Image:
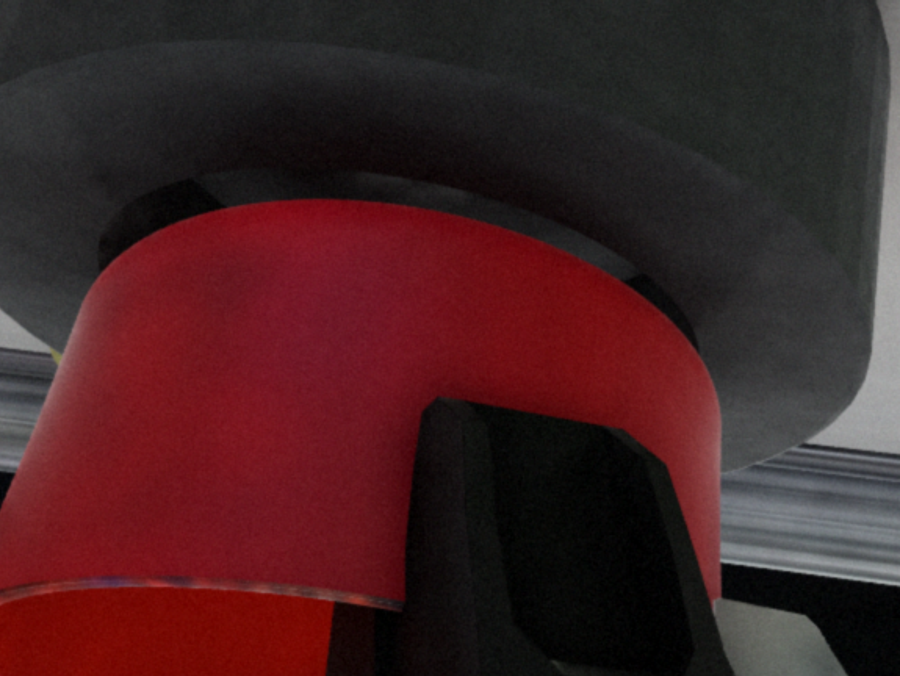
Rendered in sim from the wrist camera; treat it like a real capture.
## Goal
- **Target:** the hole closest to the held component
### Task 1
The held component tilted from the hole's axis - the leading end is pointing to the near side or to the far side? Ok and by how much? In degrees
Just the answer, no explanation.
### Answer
Far side, 4 deg
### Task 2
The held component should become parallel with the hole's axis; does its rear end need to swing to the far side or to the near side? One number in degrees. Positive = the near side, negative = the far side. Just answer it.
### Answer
-4
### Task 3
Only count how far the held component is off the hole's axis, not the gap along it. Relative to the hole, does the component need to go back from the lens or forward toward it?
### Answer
Back from the lens, 16.0 mm.
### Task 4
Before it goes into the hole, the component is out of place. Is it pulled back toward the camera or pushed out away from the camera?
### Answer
Pulled back
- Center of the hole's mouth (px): (399, 332)
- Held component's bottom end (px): (406, 360)
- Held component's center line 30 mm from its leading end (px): (366, 579)
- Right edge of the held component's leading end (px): (689, 414)
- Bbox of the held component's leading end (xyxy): [115, 189, 699, 481]
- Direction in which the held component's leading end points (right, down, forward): [0.13, -0.90, 0.41]
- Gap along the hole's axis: 10.9 mm
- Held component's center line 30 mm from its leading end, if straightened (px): (362, 583)
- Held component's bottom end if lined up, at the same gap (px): (385, 402)
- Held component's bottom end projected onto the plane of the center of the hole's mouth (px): (421, 285)
